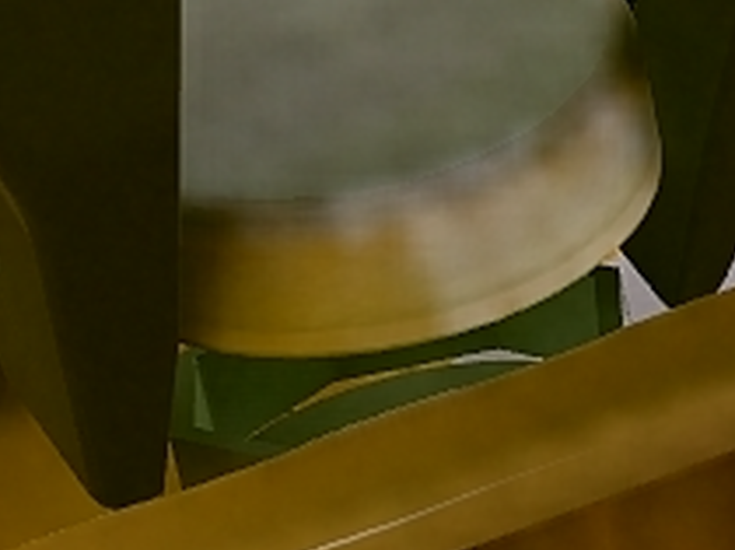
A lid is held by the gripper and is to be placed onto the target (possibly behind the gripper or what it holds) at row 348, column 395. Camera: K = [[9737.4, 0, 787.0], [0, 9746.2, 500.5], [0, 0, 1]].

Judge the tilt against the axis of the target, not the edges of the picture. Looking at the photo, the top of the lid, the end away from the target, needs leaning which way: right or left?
left

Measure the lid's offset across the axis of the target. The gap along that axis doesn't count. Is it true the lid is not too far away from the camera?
Yes

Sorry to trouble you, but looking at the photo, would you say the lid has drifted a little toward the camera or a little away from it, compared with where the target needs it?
toward

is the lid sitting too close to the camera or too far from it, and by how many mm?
too close to the camera, 2.2 mm

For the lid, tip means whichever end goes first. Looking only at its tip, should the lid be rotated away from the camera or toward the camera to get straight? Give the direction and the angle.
Toward the camera, 8°

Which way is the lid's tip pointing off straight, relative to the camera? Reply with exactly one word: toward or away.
away

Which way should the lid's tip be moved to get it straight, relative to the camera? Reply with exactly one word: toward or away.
toward
